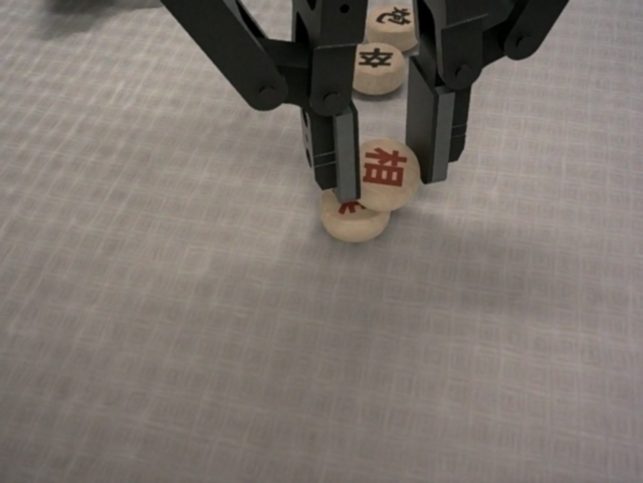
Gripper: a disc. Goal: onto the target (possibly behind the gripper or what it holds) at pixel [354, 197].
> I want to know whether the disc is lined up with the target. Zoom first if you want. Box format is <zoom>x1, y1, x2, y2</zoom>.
<zoom>290, 80, 480, 270</zoom>
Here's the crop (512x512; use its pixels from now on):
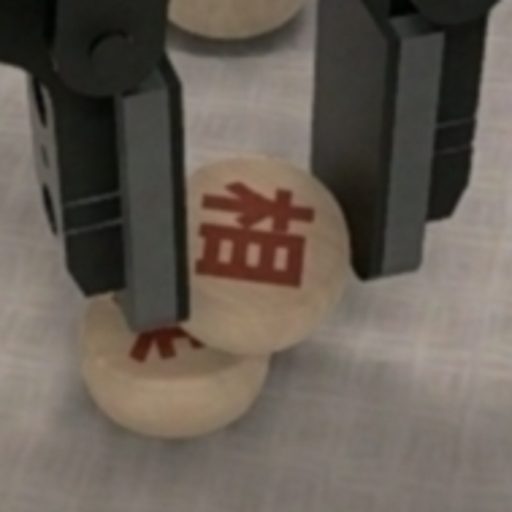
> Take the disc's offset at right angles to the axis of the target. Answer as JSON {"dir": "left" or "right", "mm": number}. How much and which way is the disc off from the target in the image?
{"dir": "right", "mm": 9.3}
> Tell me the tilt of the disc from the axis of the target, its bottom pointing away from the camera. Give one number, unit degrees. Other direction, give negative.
+17
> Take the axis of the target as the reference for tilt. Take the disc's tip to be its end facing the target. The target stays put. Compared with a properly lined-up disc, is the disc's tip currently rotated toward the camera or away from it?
The tip is rotated 17° away from the camera.
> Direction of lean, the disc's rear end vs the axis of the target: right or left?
right
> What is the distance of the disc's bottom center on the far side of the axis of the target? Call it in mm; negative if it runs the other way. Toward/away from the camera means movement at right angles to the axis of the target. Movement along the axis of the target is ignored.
+2.4
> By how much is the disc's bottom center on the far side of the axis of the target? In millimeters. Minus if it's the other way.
+2.4
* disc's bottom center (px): (245, 276)
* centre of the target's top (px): (173, 317)
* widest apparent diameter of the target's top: 182 px
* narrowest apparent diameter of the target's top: 128 px
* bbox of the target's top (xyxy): [82, 255, 265, 383]
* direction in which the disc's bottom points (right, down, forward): [-0.03, 0.43, 0.90]
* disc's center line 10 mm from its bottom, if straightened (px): (246, 216)
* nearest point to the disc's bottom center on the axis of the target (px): (172, 291)
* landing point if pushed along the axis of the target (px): (245, 302)
